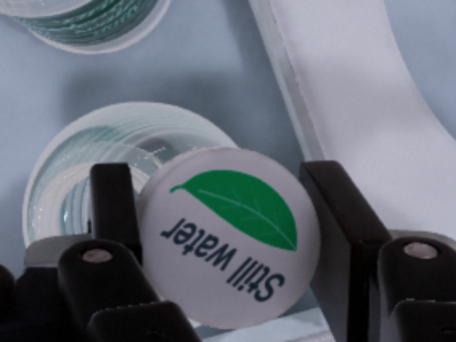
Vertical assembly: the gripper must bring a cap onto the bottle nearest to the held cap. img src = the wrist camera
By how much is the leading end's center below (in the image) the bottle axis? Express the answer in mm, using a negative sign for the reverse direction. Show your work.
Leading end at (217, 233), bottle at (94, 225)
Gap along the axis ≈ 6.1 mm
Pushed straight on, it lands at (219, 232)
Its miss has a component of 6.5 px down in the image
Scale that way ≈ 5.12 px/mm
Offset = 6.5 / 5.12 = 1.3 mm
=> 1.3
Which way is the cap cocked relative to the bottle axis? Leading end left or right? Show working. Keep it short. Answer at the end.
Leading end at (217, 233)
10 mm back along its center line: (225, 236)
If it were straight, that would be at (213, 235)
The difference has a component of 11.9 px right
At about 5.65 px/mm, that's 11.9 / 5.65 = 2.1 mm
Its tail end leans asin(2.1 / 10) = 12° that way, so its leading end points left
=> Left
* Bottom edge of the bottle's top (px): (95, 290)
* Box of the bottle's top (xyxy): [33, 161, 158, 289]
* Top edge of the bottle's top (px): (94, 160)
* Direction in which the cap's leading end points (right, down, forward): [0.04, 0.11, 0.99]
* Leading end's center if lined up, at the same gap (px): (89, 225)
